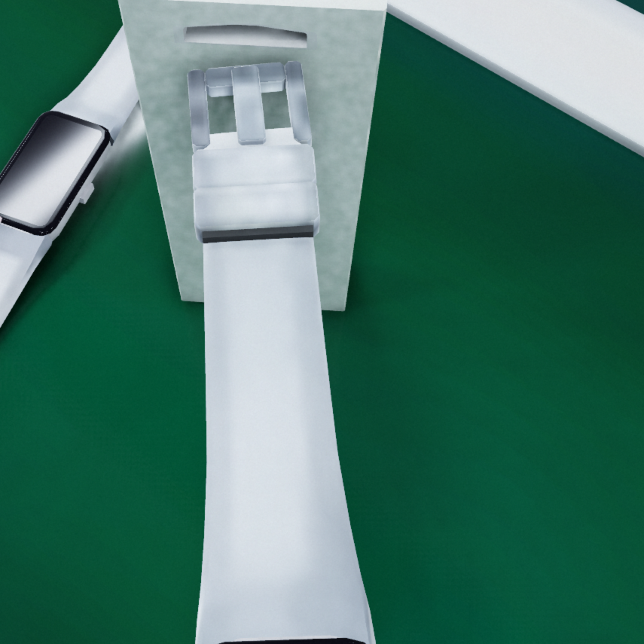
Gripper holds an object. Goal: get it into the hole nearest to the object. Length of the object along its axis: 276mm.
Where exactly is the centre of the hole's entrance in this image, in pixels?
(244, 35)
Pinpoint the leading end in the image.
(245, 66)
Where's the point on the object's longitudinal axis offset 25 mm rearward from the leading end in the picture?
(250, 181)
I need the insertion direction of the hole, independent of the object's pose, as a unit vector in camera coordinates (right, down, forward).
[0.08, -0.90, 0.42]
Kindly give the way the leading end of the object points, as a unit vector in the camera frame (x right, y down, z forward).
[-0.05, -0.91, 0.40]
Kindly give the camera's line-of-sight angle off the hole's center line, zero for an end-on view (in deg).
44
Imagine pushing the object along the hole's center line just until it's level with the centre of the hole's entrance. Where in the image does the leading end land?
(247, 50)
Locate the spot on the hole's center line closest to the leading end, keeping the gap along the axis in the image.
(242, 51)
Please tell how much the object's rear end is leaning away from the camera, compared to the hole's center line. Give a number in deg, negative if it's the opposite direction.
0
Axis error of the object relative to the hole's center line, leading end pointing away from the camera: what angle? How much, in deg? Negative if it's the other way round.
0
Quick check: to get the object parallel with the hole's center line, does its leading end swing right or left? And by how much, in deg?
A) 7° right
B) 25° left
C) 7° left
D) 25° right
A
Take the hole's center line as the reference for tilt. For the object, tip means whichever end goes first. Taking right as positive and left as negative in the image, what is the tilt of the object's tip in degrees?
-7°
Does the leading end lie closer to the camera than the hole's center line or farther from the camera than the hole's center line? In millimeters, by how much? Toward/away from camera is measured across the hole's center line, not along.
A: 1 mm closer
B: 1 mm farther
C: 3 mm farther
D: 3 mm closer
C
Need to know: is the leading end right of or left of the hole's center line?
Right
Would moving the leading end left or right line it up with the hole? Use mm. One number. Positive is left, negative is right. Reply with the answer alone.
+1
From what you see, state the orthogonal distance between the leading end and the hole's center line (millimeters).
3
